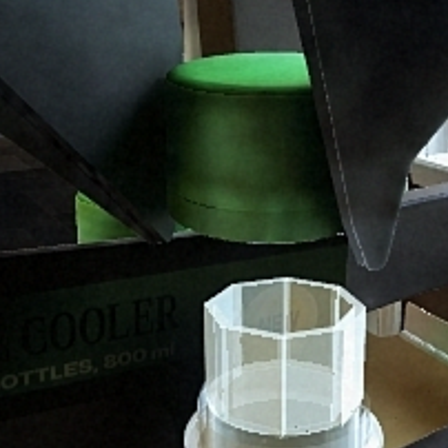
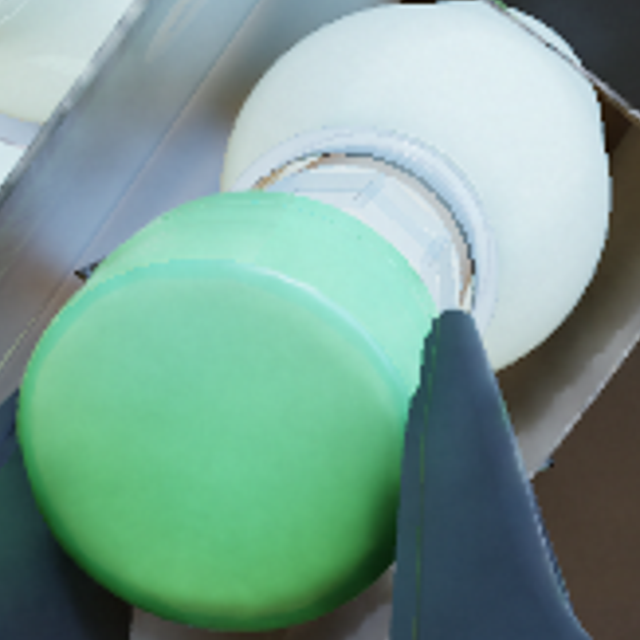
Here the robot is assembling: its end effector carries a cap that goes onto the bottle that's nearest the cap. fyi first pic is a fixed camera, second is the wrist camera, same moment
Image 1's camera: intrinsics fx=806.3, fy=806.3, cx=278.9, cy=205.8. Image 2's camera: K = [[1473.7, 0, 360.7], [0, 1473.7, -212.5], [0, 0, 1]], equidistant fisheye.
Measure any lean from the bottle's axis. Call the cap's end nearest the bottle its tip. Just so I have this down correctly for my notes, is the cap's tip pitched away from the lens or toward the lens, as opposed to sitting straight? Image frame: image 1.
Away
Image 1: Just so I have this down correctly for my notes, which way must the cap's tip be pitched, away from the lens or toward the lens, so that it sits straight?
Toward
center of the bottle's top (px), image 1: (284, 305)
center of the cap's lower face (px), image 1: (272, 203)
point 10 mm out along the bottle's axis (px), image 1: (284, 230)
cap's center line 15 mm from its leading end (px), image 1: (271, 82)
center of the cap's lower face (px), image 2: (264, 368)
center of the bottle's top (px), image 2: (315, 312)
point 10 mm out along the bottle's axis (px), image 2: (289, 341)
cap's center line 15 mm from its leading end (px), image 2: (219, 447)
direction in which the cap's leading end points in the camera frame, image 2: [0.11, 0.06, 0.99]
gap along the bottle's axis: 13.6 mm
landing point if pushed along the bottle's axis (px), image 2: (301, 326)
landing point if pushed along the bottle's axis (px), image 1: (272, 306)
